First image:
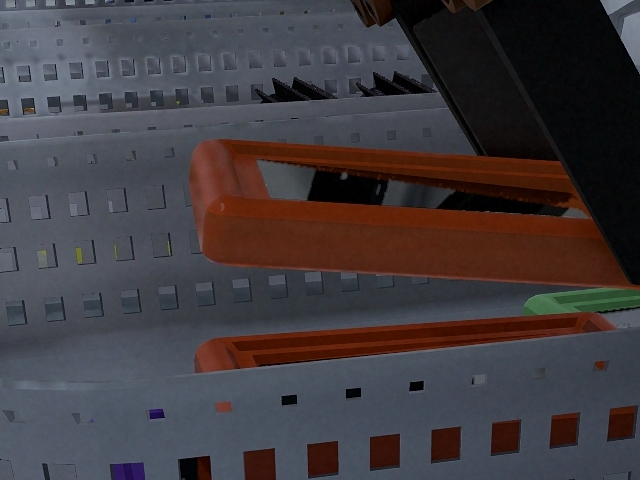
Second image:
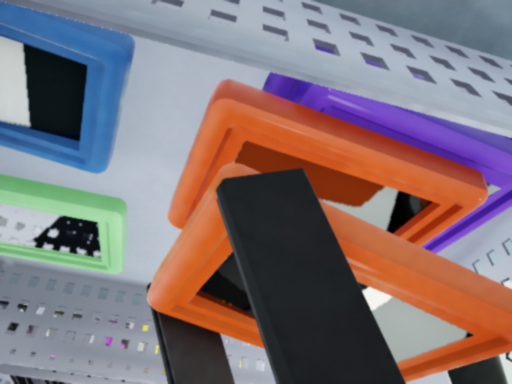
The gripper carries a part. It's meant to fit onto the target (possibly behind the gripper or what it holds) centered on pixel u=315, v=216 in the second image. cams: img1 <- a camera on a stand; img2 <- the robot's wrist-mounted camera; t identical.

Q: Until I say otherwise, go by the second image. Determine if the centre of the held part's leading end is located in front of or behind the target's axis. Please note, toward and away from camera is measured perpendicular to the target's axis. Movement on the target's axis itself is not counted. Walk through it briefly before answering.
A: The second image: leading end at [326, 285], target at [315, 216]
The first image: leading end at [426, 239], target at [435, 362]
Let g be the gap along the axis, d the offset away from the second image's camera, and s the offset to the right in the second image
s ≈ 3.1 mm
In the second image it looks 23.7 mm out along the axis: 0.81 g + 0.58 d - 0.01 s = 23.7
In the first image it looks -1.7 mm across the axis (right is positive): -0.68 d - 0.73 s = -1.7
Solving: g = 29.9 mm, d = -0.8 mm
Final answer: in front

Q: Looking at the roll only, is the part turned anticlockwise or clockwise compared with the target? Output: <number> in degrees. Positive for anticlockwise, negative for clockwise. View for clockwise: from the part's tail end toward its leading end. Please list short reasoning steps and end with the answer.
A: Across its leading end, its midline runs from [184, 227] to [446, 334]
Matched to the target, that would run from [181, 232] to [453, 331]
So it's rolled about 4° clockwise
Final answer: -4

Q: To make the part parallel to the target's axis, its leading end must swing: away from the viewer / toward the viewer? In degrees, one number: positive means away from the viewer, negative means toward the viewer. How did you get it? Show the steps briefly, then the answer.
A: Leading end at [326, 285]
10 mm back along its center line: [325, 313]
If it were straight, that would be at [328, 314]
The difference has a component of 0.8 px toward the viewer
At about 1.23 px/mm, that's 0.8 / 1.23 = 0.7 mm
Its tail end leans asin(0.7 / 10) = 4° that way, so its leading end points away from the viewer
Final answer: -4

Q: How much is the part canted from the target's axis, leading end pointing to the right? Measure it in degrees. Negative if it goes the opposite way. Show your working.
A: Leading end at [326, 285]
10 mm back along its center line: [325, 313]
If it were straight, that would be at [328, 314]
The difference has a component of 2.8 px to the left
At about 3.14 px/mm, that's 2.8 / 3.14 = 0.9 mm
Its tail end leans asin(0.9 / 10) = 5° that way, so its leading end points to the right
Final answer: 5
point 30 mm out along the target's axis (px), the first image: [434, 235]
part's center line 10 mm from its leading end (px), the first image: [430, 196]
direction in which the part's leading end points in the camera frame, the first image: [-0.09, 0.97, 0.22]
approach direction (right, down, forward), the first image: [0.02, 0.97, 0.23]
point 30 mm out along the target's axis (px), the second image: [317, 287]
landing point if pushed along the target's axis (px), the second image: [323, 214]
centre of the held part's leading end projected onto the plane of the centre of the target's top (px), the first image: [427, 365]

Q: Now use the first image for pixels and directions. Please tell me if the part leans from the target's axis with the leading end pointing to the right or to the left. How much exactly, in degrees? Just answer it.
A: 6 deg left

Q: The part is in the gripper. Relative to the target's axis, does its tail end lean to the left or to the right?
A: right
